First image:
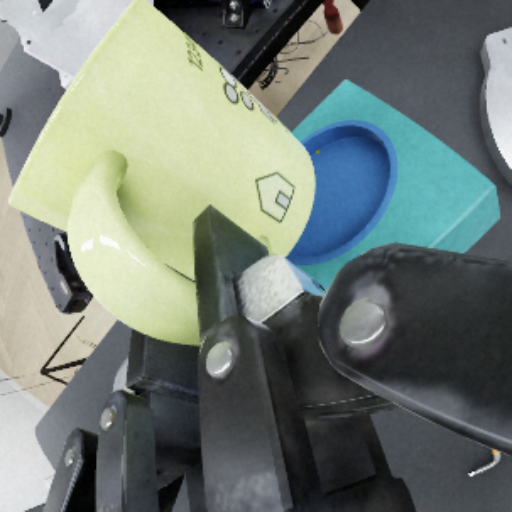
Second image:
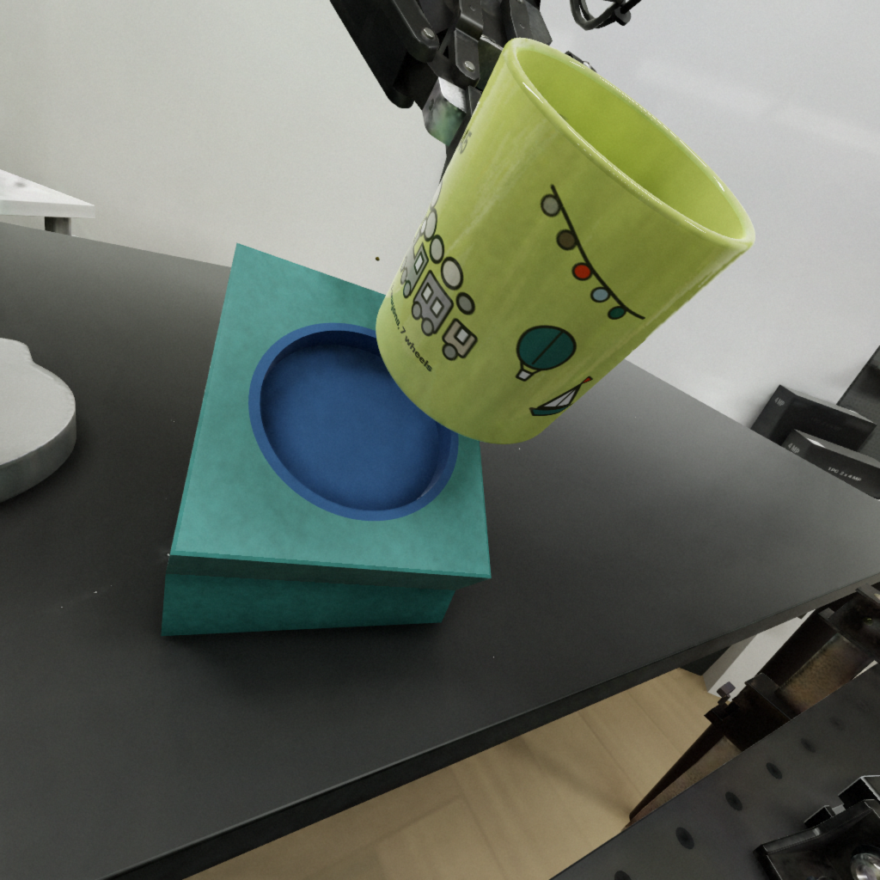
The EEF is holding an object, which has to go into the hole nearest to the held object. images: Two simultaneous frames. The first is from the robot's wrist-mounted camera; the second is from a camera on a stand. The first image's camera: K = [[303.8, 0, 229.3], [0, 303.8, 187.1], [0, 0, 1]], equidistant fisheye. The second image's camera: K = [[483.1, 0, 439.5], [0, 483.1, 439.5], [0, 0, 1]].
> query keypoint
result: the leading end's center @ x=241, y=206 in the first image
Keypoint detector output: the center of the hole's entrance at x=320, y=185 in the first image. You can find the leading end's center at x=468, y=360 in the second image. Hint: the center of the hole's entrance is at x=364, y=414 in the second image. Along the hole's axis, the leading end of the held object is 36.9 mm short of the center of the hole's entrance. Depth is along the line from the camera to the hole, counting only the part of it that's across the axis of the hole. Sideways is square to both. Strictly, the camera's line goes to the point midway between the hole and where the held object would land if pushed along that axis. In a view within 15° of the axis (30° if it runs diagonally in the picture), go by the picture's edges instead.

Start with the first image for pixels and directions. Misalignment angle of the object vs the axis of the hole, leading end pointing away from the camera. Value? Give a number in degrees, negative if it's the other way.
7
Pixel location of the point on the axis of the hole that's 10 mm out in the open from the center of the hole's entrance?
x=310, y=176
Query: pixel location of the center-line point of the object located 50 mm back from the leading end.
x=160, y=155
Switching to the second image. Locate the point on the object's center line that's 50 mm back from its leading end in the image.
x=540, y=266
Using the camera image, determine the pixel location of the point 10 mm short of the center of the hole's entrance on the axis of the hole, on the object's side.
x=373, y=403
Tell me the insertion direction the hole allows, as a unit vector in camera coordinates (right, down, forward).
[-0.48, 0.41, 0.77]
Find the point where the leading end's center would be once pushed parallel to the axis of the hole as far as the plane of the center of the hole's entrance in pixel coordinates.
x=427, y=402
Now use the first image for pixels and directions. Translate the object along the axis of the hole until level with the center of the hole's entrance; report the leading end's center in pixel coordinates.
x=288, y=237
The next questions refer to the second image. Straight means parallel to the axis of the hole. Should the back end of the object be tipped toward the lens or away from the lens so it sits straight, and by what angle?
Toward the lens, 5°
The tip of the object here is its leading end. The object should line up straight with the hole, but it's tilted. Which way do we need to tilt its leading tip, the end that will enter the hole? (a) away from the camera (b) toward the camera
a
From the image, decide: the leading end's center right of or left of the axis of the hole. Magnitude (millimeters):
right, 17.7 mm
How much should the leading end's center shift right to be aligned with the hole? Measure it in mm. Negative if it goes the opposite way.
-17.7
